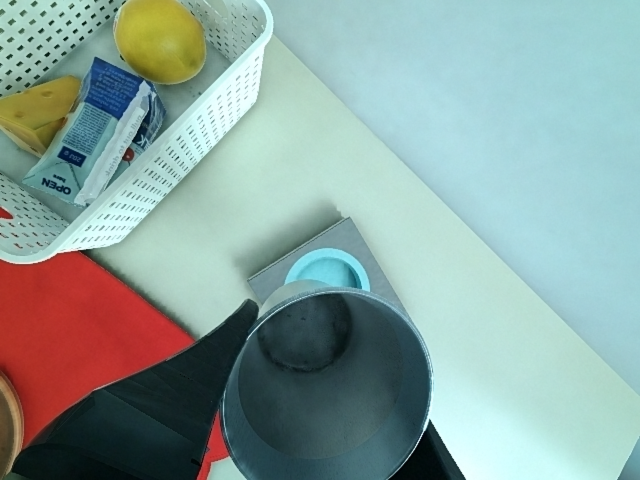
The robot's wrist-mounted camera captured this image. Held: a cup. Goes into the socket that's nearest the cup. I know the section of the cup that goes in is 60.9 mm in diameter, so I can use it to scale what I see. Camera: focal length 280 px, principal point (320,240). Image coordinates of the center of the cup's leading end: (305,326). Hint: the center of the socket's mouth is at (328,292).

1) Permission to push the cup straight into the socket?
No. Swing the cup's rear end 3 degrees toward the top of the picture, pivoting on its leading end. Shift the cup 33 mm to the right and 8 mm toward the top of the picture. Then push it straight in.
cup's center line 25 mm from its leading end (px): (311,340)
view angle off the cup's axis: 20 degrees
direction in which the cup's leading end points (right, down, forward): [-0.18, -0.02, 0.98]

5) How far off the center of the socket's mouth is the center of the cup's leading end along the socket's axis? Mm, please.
Can't tell exactly from this far: roughly 52 to 79 mm. A closer look would settle it.
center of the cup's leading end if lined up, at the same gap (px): (355,310)
